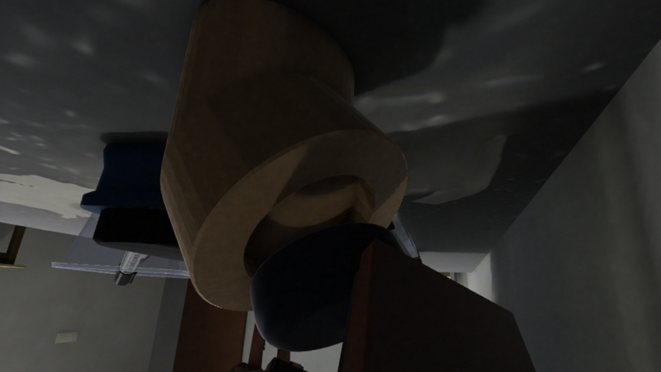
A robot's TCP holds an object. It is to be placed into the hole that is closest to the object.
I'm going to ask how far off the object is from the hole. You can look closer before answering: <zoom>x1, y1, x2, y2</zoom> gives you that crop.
<zoom>100, 82, 390, 372</zoom>
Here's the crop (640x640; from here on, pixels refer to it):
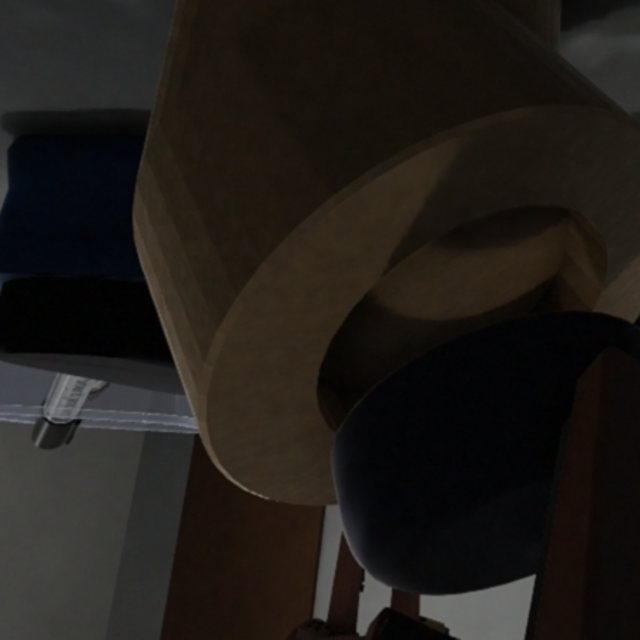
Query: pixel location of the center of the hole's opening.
(474, 335)
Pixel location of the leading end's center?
(499, 413)
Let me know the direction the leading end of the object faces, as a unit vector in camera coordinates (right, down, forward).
[-0.33, -0.71, 0.63]
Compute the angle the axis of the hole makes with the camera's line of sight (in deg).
58.7
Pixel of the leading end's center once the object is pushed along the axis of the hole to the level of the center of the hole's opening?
(456, 350)
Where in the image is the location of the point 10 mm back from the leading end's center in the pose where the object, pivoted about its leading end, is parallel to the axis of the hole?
(553, 495)
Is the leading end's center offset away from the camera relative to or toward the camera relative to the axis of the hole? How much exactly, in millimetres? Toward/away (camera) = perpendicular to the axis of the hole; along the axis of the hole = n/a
0 mm
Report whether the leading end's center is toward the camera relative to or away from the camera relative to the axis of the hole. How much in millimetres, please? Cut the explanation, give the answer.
0 mm
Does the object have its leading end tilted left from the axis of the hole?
No
